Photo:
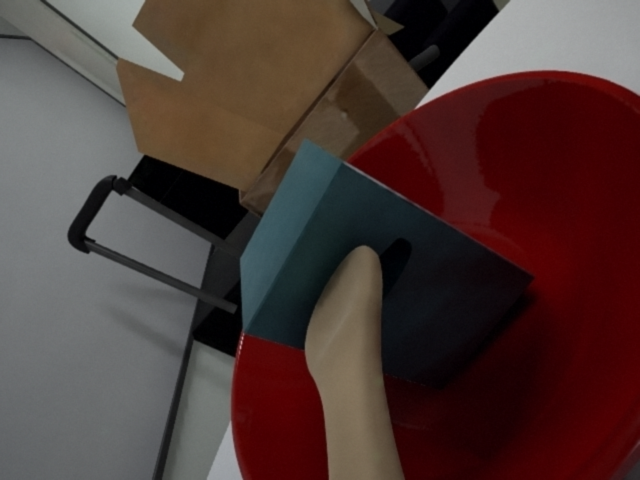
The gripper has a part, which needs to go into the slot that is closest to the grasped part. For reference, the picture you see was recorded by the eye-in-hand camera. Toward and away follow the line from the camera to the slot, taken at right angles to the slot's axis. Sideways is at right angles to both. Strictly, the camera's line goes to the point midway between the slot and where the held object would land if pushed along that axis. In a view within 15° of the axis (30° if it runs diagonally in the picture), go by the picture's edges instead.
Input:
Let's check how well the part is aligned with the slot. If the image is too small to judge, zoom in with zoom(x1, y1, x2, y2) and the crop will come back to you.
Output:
zoom(200, 90, 590, 480)
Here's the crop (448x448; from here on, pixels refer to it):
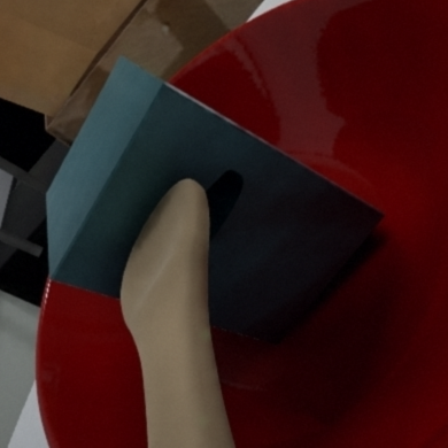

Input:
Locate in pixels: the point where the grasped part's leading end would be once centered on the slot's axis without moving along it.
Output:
[199, 228]

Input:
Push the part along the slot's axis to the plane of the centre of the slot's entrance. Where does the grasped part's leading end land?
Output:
[156, 214]

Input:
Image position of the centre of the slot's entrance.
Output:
[198, 227]

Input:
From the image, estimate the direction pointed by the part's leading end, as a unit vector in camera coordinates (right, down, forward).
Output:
[-0.01, -0.32, 0.95]

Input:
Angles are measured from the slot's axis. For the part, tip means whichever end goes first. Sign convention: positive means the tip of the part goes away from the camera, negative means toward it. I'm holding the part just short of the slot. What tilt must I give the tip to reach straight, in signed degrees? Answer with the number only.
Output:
-11.8

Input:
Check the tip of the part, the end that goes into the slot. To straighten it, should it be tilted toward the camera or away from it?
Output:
Toward the camera

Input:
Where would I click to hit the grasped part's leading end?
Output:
[156, 215]

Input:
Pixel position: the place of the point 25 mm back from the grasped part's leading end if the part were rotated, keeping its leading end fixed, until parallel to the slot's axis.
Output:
[195, 285]

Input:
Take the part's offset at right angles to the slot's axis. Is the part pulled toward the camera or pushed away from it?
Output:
pulled

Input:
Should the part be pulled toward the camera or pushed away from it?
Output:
pushed

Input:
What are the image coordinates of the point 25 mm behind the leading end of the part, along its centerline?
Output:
[165, 275]

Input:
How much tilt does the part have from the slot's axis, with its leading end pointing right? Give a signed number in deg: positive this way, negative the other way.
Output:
8.0

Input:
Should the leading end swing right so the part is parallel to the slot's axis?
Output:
No
